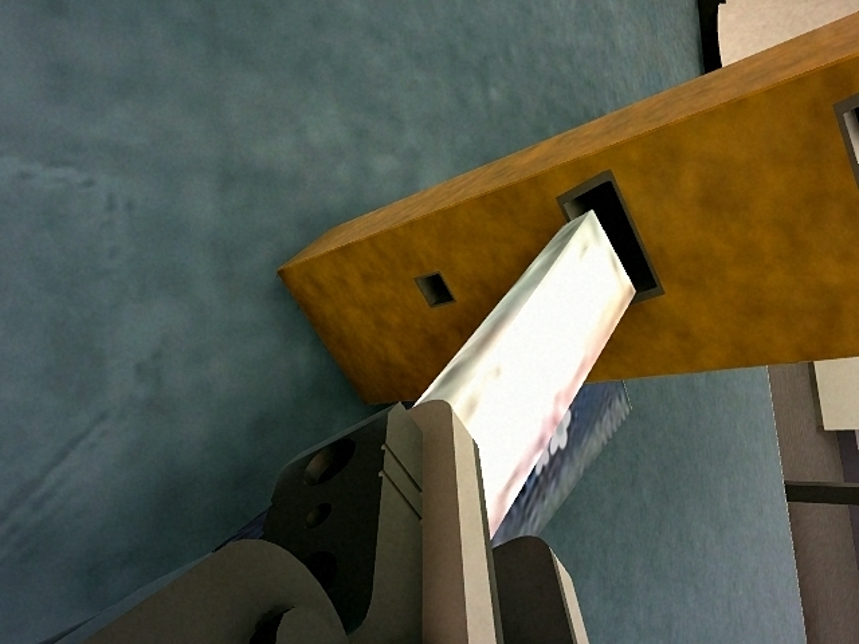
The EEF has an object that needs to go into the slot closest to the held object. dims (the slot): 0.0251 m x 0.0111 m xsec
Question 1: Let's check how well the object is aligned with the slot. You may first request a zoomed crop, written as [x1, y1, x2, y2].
[310, 150, 740, 580]
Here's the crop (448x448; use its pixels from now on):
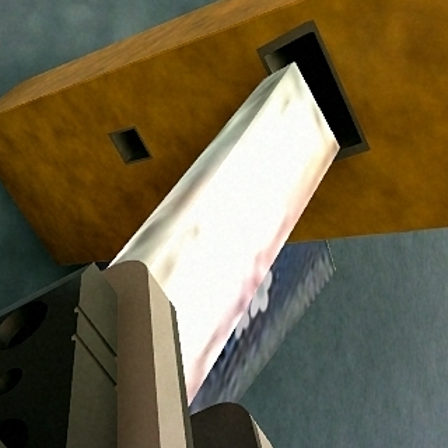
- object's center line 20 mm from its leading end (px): (255, 178)

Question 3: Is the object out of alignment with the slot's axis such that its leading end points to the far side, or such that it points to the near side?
near side

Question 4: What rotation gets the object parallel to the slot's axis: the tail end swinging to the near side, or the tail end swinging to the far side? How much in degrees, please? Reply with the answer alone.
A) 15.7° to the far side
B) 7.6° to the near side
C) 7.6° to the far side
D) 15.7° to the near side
B
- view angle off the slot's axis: 34.3°
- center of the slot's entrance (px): (312, 98)

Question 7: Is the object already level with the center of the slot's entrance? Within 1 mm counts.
no
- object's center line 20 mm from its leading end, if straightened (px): (261, 169)
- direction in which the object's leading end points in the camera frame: [0.54, -0.63, 0.55]
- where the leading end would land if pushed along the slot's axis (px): (311, 96)

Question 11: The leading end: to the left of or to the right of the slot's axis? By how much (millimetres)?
left, 0.4 mm
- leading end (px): (302, 109)
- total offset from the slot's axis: 0.5 mm
